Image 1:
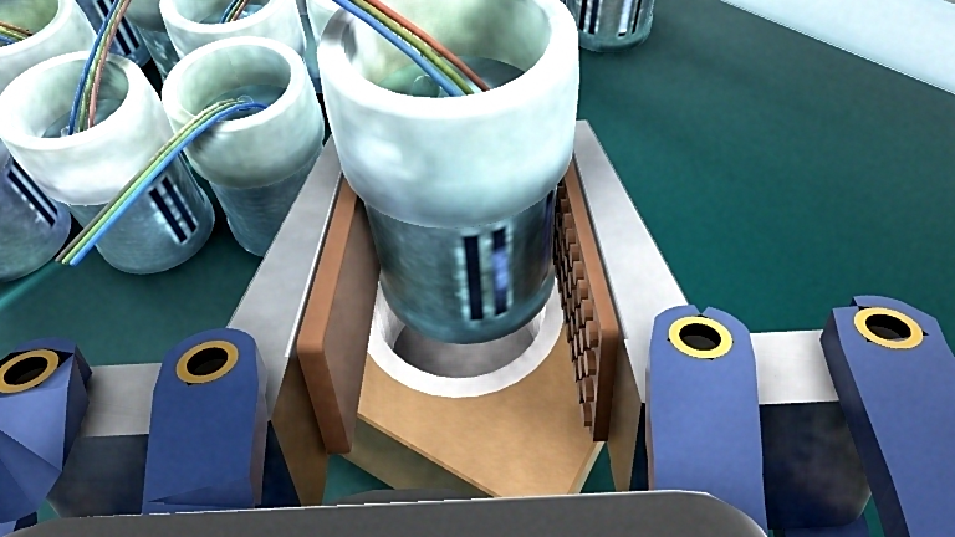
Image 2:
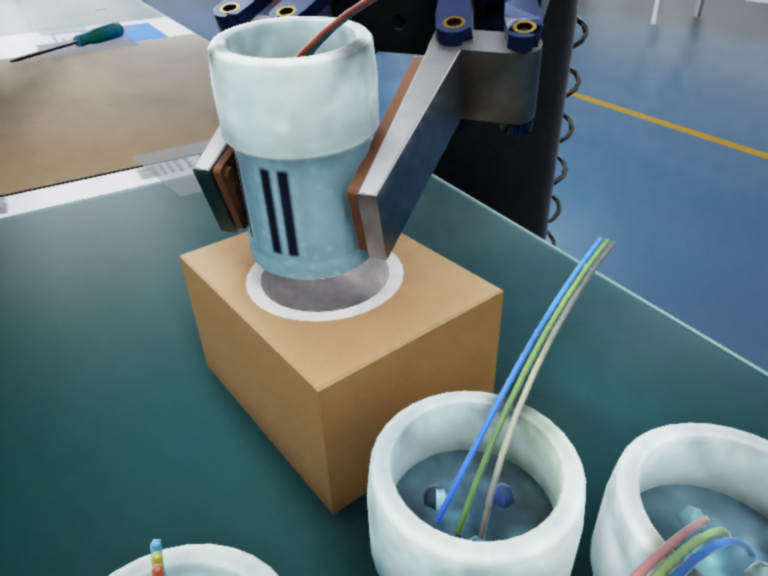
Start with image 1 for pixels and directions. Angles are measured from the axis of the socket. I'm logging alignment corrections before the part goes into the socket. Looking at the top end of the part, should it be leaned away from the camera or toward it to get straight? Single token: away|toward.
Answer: toward
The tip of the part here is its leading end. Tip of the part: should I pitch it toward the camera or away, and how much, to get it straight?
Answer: Away, 4.0°
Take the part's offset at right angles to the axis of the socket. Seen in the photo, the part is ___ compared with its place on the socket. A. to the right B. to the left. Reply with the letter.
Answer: A
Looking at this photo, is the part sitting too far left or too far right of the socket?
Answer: It's sitting too far right.
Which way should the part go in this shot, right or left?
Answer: It should go left.
